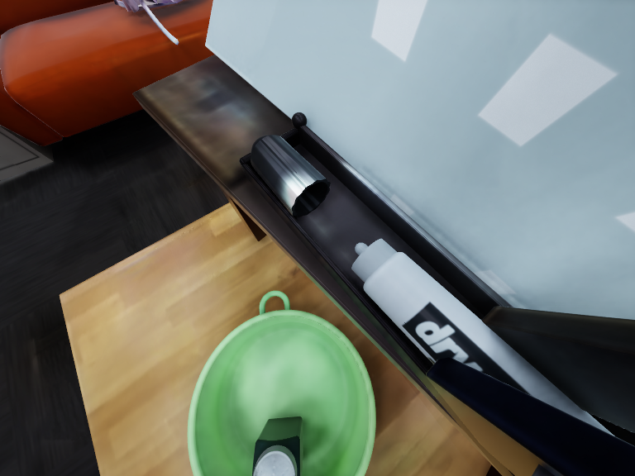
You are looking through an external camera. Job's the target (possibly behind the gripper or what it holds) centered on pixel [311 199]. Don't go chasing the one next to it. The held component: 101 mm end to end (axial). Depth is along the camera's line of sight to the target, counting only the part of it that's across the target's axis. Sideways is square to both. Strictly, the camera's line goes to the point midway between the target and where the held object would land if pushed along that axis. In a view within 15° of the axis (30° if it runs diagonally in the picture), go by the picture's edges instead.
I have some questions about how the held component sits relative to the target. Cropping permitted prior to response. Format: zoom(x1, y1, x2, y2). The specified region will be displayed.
zoom(250, 120, 550, 420)
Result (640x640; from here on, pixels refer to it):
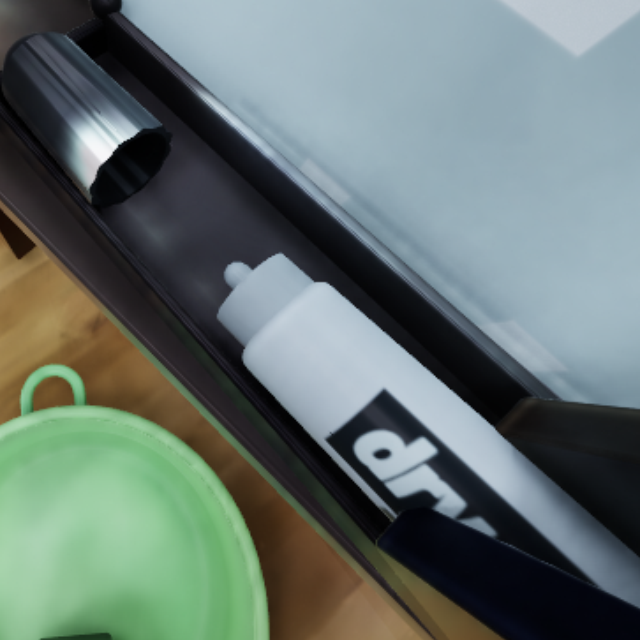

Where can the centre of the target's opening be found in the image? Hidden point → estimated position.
(132, 169)

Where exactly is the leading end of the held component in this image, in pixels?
(228, 265)

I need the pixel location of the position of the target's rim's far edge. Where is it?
(145, 182)

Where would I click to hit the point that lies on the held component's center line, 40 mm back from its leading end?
(449, 478)

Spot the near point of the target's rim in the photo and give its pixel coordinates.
(116, 152)

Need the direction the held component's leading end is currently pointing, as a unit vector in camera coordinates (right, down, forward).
[-0.63, -0.66, 0.41]

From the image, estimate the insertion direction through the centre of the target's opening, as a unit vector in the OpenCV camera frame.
[-0.63, -0.71, 0.31]

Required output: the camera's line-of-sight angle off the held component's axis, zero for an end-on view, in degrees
74.3°

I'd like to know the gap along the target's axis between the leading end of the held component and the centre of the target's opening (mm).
24 mm

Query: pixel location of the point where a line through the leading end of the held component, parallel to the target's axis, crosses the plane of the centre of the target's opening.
(136, 170)

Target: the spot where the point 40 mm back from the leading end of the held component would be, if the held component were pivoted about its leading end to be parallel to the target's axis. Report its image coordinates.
(431, 478)

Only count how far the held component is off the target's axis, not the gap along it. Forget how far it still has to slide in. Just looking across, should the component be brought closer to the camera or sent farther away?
closer

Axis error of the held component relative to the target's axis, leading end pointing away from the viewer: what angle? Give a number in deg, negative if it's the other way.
5.9
